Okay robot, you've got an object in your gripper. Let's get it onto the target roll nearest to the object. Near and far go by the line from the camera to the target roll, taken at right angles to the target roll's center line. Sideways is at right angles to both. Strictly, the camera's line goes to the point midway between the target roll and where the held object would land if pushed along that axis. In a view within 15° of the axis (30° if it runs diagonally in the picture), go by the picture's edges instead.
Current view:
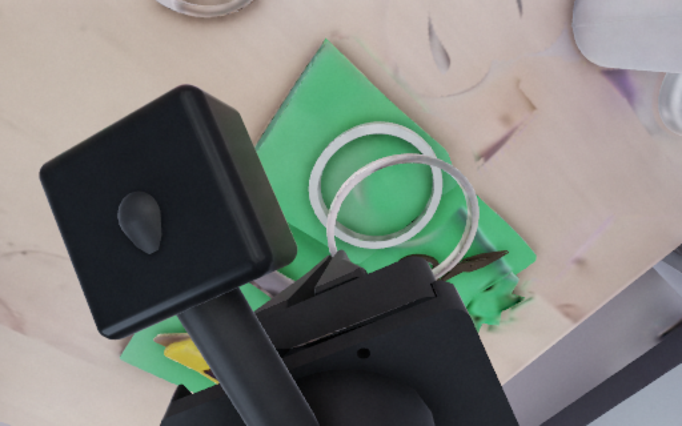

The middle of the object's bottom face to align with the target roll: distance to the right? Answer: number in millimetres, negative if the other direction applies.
-4.8
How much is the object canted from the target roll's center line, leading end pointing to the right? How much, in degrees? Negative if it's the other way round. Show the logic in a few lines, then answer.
Leading end at (400, 227)
10 mm back along its center line: (404, 235)
If it were straight, that would be at (404, 235)
The difference has a component of 0.2 px to the left
At about 1.88 px/mm, that's 0.2 / 1.88 = 0.1 mm
Its back end leans asin(0.1 / 10) = 1° that way, so its leading end points to the right
=> 1
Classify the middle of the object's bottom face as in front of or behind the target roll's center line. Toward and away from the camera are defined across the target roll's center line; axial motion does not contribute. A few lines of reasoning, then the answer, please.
Leading end at (400, 227), target roll at (376, 191)
Gap along the axis ≈ 39.0 mm
Pushed straight on, it lands at (388, 200)
Its miss has a component of 13.5 px away from the viewer
Scale that way ≈ 1.4 px/mm
Offset = 13.5 / 1.4 = 9.6 mm
=> Behind
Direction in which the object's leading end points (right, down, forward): [-0.05, -0.42, 0.90]
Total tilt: 1 degree
